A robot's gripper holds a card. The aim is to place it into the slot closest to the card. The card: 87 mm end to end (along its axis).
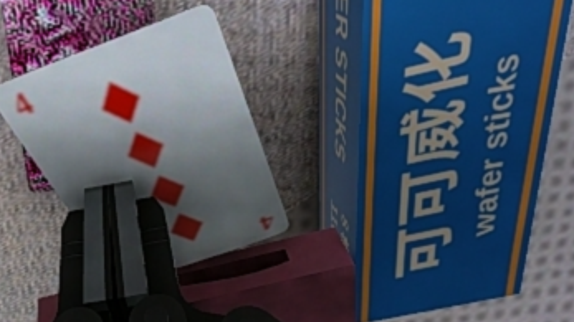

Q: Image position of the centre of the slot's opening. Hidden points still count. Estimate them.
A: [193, 278]
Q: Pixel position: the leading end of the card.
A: [204, 258]
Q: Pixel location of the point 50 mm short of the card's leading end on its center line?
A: [149, 153]
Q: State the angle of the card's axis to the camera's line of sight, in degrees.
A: 37 degrees
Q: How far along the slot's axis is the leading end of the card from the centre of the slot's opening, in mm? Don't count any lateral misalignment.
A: 5.3 mm
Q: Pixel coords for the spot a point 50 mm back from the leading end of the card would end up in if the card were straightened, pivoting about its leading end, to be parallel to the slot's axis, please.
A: [172, 146]
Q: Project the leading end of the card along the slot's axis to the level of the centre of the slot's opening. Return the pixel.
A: [207, 268]
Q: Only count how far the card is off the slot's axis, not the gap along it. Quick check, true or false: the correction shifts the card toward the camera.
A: True
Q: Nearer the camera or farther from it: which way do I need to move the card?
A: Nearer the camera.
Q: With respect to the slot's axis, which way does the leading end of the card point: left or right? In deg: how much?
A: Right, 8 degrees
